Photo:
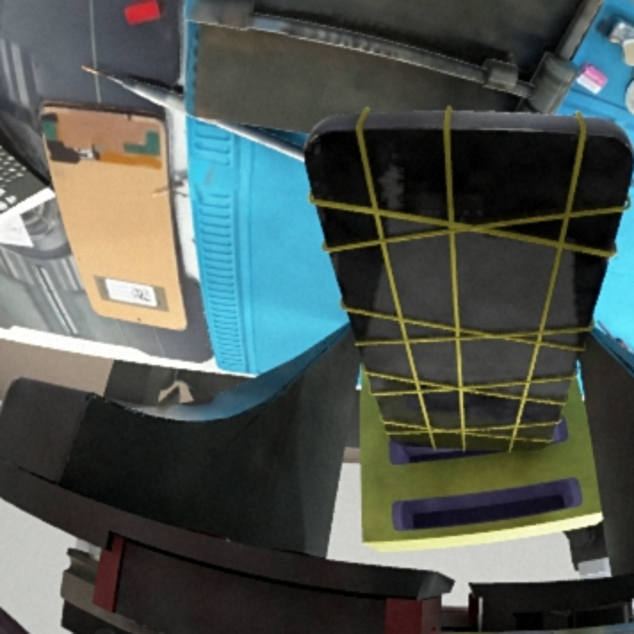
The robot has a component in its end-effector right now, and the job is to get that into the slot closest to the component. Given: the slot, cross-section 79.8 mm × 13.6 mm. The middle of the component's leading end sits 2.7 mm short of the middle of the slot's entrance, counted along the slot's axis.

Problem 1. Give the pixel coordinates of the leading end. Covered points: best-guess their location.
(469, 443)

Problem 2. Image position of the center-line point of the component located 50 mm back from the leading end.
(469, 393)

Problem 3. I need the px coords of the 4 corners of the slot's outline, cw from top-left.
(397, 437), (555, 416), (561, 441), (398, 463)

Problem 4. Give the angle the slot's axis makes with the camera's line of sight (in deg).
20°

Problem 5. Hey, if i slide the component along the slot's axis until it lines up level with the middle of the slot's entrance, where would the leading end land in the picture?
(470, 444)

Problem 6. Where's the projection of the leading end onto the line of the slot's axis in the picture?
(477, 439)

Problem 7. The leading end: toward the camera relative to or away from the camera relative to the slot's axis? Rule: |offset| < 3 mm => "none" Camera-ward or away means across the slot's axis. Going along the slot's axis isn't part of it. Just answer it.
none

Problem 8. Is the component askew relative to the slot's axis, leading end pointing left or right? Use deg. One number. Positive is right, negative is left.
-5

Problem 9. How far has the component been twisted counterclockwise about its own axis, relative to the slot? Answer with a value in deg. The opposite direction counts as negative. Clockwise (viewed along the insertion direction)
-9

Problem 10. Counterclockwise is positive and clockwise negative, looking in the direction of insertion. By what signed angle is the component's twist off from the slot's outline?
-9°

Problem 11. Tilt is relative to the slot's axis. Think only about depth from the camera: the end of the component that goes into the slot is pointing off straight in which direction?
Toward the camera
